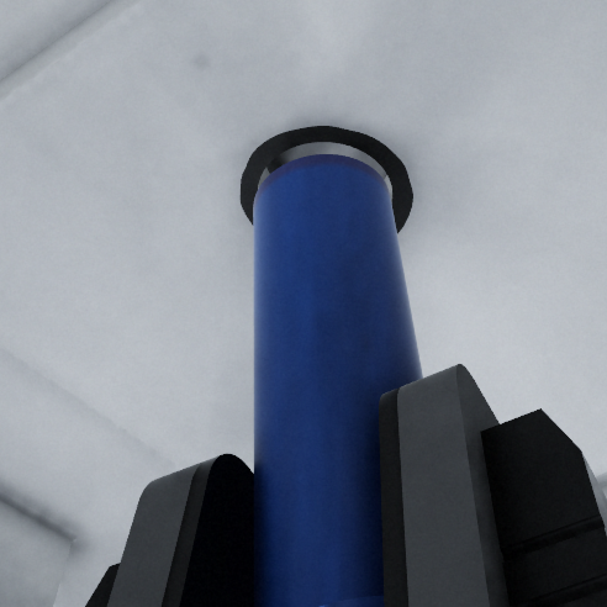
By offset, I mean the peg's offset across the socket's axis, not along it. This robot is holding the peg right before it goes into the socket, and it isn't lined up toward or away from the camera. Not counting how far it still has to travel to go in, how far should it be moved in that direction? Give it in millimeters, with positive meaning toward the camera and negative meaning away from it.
-4.2 mm
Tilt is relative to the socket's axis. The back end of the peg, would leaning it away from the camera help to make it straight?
No
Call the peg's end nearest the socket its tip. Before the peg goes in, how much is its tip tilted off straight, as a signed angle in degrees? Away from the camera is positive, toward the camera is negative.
-2°
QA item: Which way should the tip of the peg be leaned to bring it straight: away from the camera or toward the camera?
The tip should be leaned 2° away from the camera.
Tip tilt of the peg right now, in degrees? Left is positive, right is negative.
+7°
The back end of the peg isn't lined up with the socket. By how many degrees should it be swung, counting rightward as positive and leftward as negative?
-7°
